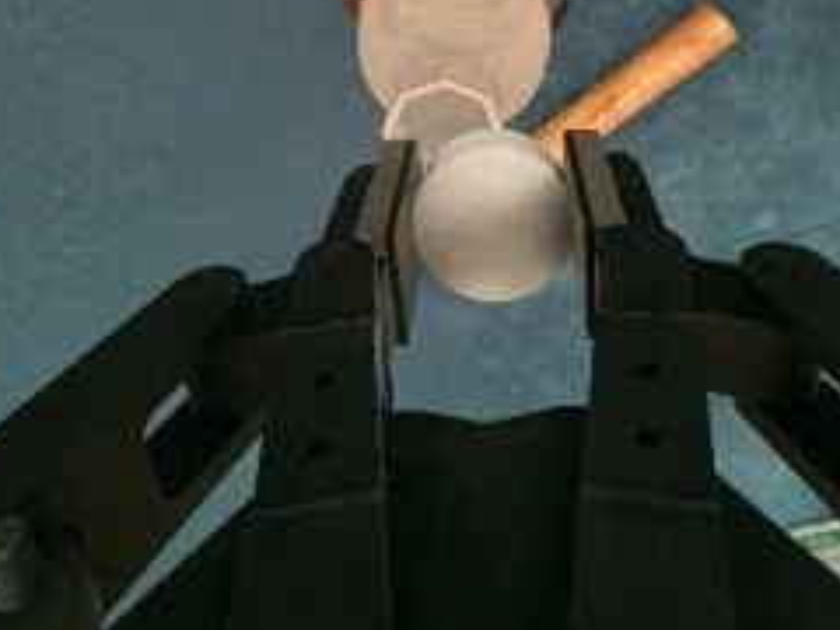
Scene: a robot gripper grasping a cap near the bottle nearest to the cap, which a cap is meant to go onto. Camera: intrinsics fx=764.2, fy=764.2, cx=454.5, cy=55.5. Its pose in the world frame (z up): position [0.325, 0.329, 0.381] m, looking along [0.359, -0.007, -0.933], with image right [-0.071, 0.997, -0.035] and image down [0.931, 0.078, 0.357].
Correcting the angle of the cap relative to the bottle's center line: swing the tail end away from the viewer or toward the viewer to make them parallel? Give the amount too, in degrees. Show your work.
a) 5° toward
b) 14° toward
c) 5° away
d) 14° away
Leading end at (494, 202)
10 mm back along its center line: (493, 217)
If it were straight, that would be at (494, 230)
The difference has a component of 11.5 px toward the viewer
At about 4.51 px/mm, that's 11.5 / 4.51 = 2.5 mm
Its tail end leans asin(2.5 / 10) = 14° that way, so its leading end points away from the viewer
Final answer: d
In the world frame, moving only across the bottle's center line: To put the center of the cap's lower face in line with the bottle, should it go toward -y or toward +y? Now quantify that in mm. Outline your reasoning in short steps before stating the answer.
Move to the right ≈ -10.8 mm, along [-0.04, 1.00, 0.00]
Move away from the viewer ≈ -11.3 mm, along [1.00, 0.04, 0.00]
y: -10.8 × 1.0 + -11.3 × 0.04 = -11.3 mm
Final answer: 11.3 mm -y
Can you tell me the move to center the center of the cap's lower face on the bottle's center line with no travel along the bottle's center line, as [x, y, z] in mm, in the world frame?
[-10.8, -11.3, 0.0]
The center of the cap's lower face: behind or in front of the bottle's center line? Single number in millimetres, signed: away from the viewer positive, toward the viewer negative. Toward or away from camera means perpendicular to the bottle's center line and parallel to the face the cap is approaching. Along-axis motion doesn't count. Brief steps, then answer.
Leading end at (494, 202), bottle at (443, 135)
Gap along the axis ≈ 6.4 mm
Pushed straight on, it lands at (493, 186)
Its miss has a component of 48.1 px away from the viewer
Scale that way ≈ 4.26 px/mm
Offset = 48.1 / 4.26 = 11.3 mm
Final answer: 11.3
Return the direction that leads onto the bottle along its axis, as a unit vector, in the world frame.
[0.00, 0.00, -1.00]
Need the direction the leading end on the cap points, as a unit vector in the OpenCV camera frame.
[0.06, -0.11, 0.99]
